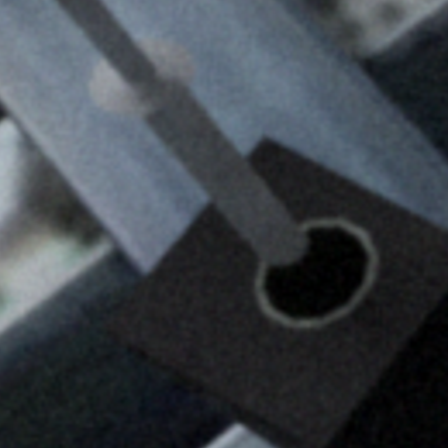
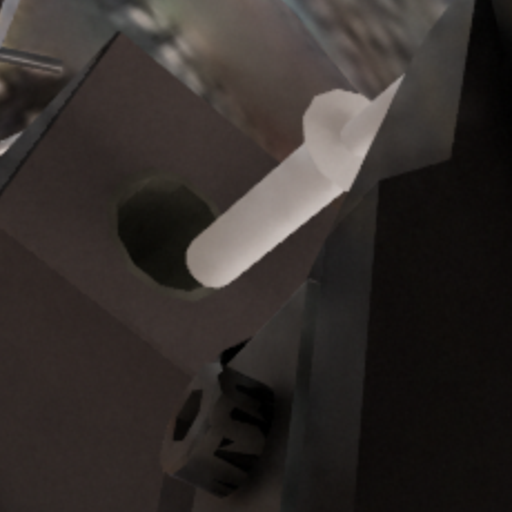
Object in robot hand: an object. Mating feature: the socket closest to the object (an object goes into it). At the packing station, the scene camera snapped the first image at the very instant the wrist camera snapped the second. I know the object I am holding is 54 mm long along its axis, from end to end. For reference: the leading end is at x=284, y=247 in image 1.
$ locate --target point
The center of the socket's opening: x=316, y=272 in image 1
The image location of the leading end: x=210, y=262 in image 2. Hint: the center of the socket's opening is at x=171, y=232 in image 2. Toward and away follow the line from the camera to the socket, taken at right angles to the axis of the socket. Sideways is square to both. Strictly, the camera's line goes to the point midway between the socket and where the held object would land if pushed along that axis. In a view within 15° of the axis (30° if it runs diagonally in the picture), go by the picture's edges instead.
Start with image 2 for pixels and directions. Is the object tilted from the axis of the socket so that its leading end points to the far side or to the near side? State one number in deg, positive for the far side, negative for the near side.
8

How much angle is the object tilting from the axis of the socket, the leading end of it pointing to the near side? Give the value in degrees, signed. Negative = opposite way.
-8

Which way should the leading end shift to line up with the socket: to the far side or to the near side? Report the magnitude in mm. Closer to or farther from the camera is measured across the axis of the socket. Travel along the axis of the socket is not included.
near side, 0.5 mm

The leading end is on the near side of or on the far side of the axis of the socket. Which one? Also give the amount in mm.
far side, 0.5 mm

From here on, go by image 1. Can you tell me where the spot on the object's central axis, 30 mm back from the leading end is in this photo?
x=101, y=27

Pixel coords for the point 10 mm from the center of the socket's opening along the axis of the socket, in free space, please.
x=251, y=217

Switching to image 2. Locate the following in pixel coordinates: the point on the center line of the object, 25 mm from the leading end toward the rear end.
x=359, y=136

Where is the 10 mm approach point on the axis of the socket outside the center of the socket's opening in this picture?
x=234, y=178

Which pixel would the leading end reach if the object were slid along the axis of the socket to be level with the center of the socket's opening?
x=205, y=266

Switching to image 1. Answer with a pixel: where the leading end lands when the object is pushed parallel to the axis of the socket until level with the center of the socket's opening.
x=290, y=252
